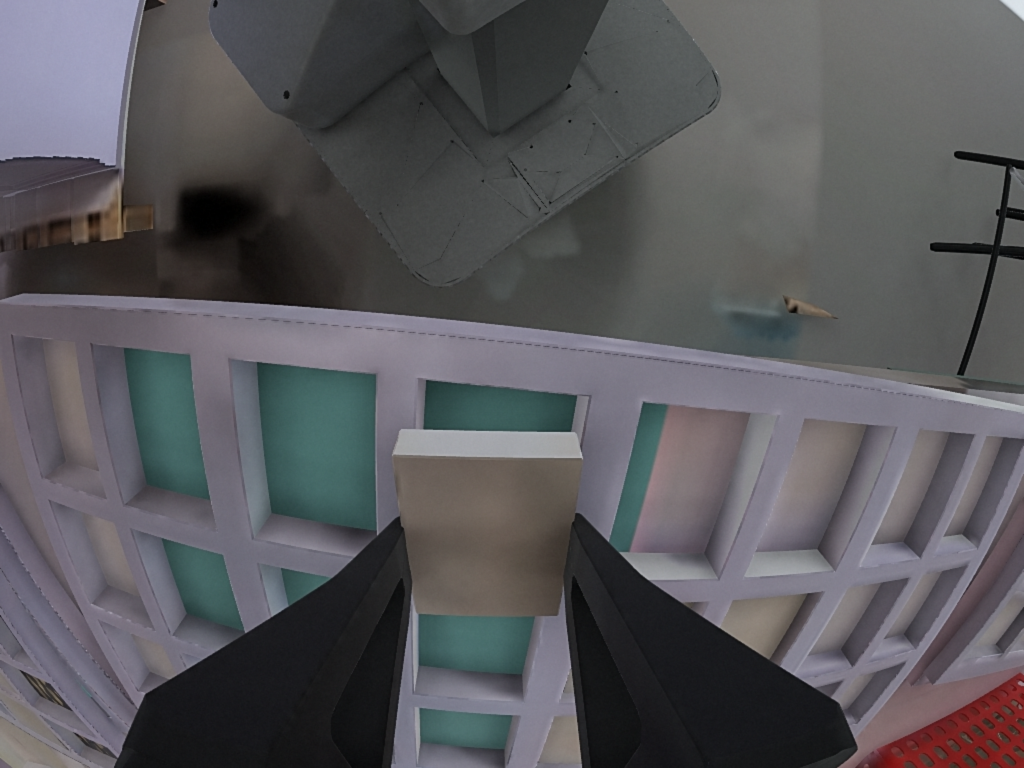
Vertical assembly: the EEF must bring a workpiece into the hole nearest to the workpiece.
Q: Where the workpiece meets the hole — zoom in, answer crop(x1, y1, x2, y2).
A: crop(300, 340, 640, 680)
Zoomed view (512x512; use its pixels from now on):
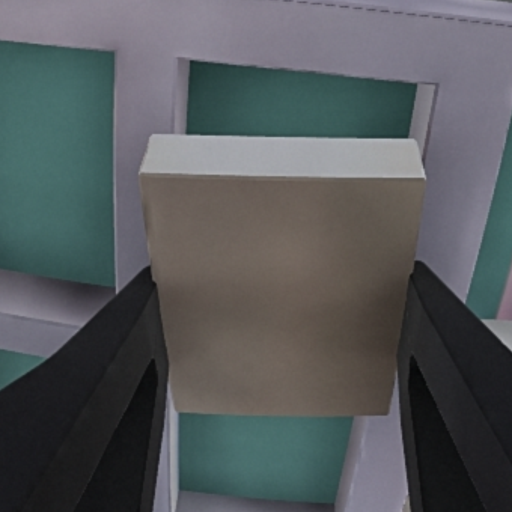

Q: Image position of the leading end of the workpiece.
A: [282, 272]

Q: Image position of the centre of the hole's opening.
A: [289, 227]

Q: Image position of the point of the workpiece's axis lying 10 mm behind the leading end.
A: [281, 318]

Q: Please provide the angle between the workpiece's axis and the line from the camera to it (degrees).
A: 43.7°

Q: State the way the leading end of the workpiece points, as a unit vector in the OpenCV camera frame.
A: [-0.02, -0.46, 0.89]

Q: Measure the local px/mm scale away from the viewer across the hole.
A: 5.0

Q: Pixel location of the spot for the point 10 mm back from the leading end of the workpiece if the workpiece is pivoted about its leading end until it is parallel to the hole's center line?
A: [280, 310]

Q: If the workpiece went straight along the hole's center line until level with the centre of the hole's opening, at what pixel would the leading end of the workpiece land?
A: [284, 240]

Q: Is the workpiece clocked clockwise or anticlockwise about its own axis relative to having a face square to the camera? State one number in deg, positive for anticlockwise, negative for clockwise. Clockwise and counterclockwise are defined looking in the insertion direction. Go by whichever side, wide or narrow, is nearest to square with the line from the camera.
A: 0.9

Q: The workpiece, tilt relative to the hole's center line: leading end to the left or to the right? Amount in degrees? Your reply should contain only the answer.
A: Left, 1.0°

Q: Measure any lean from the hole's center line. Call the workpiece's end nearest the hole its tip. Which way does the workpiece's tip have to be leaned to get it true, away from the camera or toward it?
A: Away

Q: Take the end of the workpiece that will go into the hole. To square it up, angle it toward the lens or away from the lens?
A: Away from the lens

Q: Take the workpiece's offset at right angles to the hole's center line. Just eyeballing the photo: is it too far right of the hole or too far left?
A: It's too far left.

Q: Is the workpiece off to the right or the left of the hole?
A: It's off to the left.

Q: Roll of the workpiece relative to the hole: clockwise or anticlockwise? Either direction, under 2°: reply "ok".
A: Anticlockwise

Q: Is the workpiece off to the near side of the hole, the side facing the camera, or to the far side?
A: far

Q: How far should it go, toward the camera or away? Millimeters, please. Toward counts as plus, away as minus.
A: +3 mm

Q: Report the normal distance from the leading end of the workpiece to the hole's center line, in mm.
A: 3 mm
